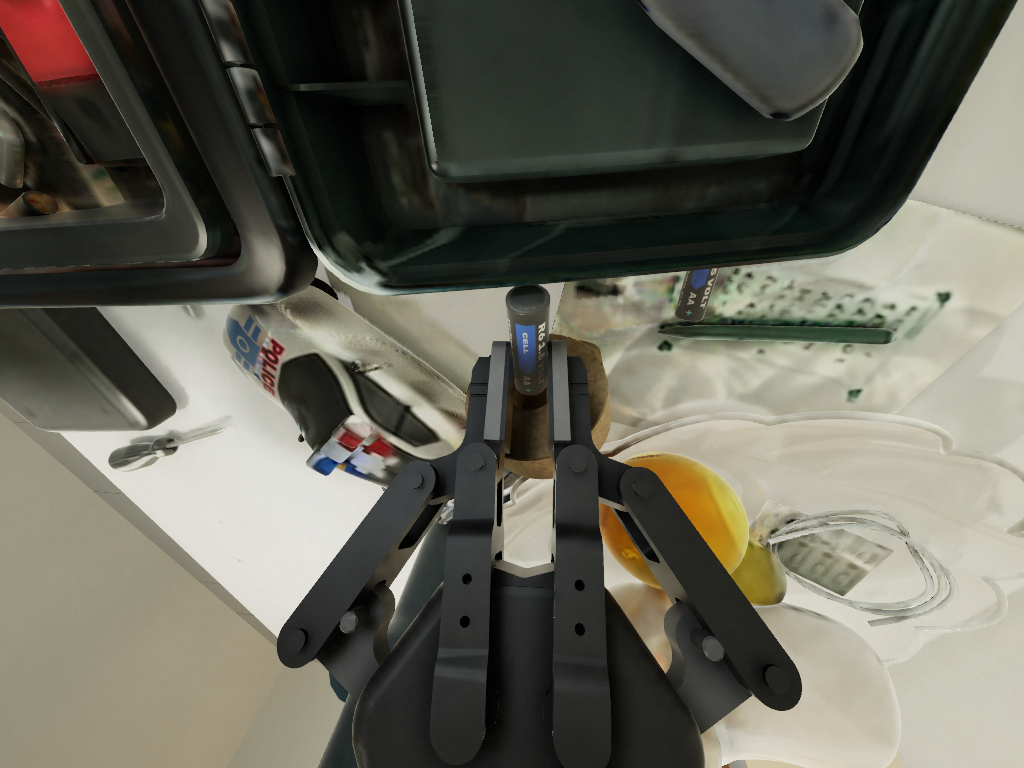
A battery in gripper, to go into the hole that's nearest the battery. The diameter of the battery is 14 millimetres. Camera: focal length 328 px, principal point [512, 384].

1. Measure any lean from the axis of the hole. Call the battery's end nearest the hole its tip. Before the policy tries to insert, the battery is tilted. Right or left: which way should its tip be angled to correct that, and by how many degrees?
Right, 12 degrees

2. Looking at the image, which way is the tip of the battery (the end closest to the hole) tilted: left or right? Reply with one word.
left

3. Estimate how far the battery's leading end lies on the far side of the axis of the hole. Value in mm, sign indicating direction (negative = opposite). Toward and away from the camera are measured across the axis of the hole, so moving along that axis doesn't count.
2.2

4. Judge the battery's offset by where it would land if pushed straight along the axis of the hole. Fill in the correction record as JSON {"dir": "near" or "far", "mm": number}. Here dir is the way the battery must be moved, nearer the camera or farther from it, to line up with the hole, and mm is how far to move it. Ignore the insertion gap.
{"dir": "near", "mm": 2.2}

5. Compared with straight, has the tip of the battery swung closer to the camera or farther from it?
farther

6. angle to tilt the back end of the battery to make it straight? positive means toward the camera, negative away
-5°

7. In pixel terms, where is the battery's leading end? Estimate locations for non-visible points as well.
[530, 383]

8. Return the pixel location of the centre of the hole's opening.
[532, 389]

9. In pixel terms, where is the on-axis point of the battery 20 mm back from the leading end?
[529, 355]

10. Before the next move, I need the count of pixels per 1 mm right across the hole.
2.3

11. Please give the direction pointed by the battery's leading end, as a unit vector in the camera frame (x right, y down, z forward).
[0.07, 0.54, 0.84]

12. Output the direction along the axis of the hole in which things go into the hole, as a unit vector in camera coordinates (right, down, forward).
[0.30, 0.52, 0.80]

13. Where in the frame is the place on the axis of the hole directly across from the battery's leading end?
[531, 387]

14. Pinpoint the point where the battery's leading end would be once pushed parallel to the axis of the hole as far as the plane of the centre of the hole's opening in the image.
[531, 385]
